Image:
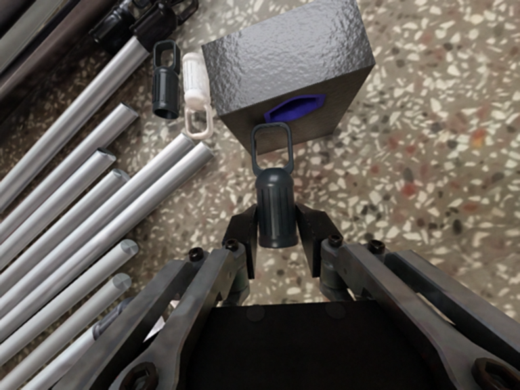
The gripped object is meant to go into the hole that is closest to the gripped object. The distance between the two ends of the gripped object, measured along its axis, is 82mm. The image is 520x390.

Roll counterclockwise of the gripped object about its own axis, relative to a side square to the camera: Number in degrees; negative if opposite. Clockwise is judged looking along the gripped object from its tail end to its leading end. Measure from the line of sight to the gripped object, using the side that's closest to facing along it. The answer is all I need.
2
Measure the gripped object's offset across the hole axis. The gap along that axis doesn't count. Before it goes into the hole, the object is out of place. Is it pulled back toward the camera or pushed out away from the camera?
Pushed out
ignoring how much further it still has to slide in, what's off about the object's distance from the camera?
it's too far
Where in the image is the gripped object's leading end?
(270,125)
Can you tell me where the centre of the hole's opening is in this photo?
(293,109)
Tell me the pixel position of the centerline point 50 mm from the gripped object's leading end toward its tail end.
(275,196)
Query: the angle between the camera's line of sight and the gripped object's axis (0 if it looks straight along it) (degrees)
68°
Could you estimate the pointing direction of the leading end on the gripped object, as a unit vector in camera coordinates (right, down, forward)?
[-0.07, -1.00, 0.04]
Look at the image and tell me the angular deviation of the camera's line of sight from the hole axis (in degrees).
65°
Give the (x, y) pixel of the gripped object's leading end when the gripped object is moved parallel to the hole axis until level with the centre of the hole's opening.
(269,122)
